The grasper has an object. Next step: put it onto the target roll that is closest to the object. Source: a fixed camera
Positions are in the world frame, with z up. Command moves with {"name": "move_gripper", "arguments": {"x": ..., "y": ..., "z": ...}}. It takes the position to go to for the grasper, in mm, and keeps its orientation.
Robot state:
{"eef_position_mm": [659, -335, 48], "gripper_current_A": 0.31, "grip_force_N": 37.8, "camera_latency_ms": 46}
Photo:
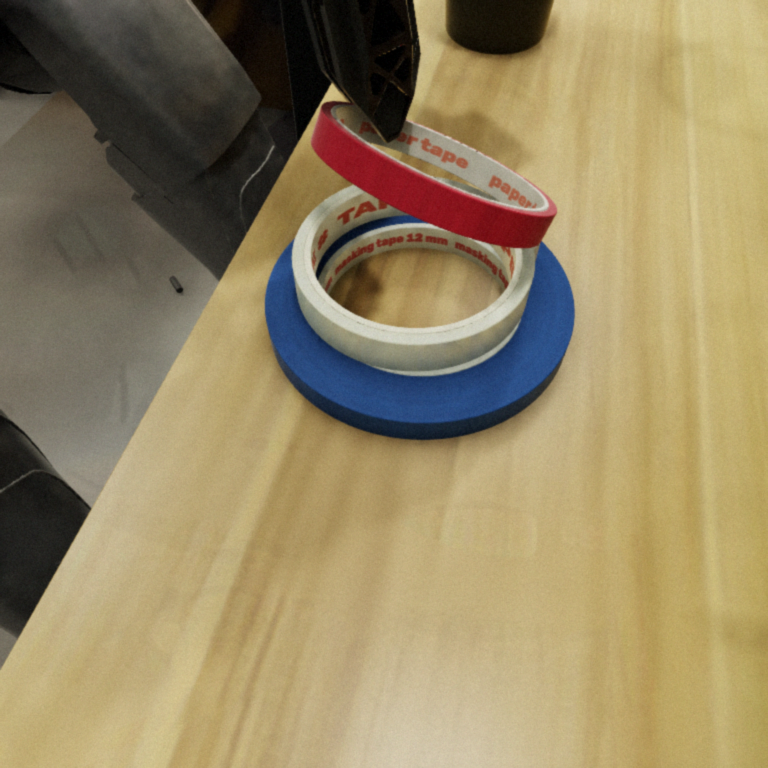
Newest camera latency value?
46 ms

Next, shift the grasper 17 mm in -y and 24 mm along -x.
{"name": "move_gripper", "arguments": {"x": 635, "y": -352, "z": 48}}

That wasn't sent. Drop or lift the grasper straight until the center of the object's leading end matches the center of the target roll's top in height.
{"name": "move_gripper", "arguments": {"x": 659, "y": -335, "z": 25}}
